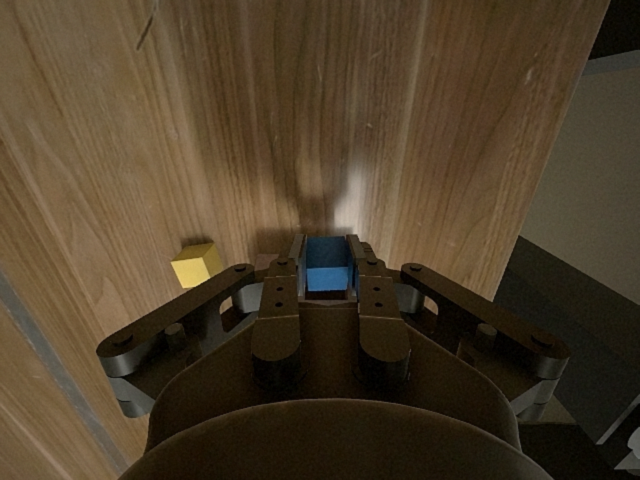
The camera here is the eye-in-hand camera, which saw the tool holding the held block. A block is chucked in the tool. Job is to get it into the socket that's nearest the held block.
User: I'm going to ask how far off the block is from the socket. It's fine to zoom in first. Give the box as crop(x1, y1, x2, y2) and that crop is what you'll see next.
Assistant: crop(270, 230, 370, 330)
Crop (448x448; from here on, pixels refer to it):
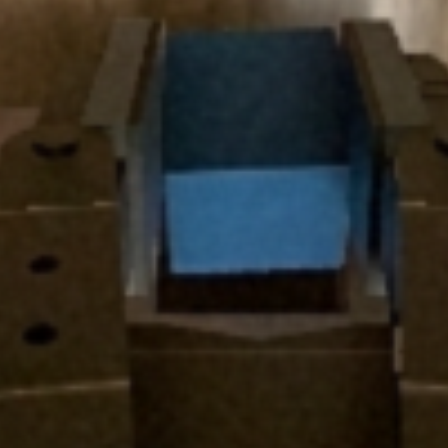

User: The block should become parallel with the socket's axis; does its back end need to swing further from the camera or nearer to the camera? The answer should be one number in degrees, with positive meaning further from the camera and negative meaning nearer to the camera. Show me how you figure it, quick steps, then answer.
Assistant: If it were straight, the block would be seen about 33° from end-on
It's seen about 34° from end-on
Its back end leans 34 - 33 = 1° further from the camera, so its leading end points nearer to the camera
Answer: -1

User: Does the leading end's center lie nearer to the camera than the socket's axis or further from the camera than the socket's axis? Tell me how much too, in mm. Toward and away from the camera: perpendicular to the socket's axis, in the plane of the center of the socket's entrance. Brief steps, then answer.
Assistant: Leading end at (252, 199), socket at (247, 227)
Gap along the axis ≈ 3.0 mm
Pushed straight in, it lands at (252, 210)
Its miss has a component of 17.0 px further from the camera
Scale that way ≈ 5.55 px/mm
Offset = 17.0 / 5.55 = 3.1 mm
Answer: 3.1 mm further

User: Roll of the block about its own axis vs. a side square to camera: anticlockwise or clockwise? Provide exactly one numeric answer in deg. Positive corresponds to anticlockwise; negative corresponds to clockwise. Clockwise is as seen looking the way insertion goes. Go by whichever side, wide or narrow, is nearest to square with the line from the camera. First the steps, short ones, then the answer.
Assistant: Across its leading end, its midline runs from (170, 202) to (334, 196)
Square to the camera, that would run from (170, 198) to (335, 201)
So it's rolled about 4° anticlockwise
Answer: 4
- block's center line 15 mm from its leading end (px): (253, 140)
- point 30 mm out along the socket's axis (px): (251, 108)
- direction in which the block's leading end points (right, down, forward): [0.01, 0.67, 0.74]
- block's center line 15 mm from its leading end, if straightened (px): (254, 142)
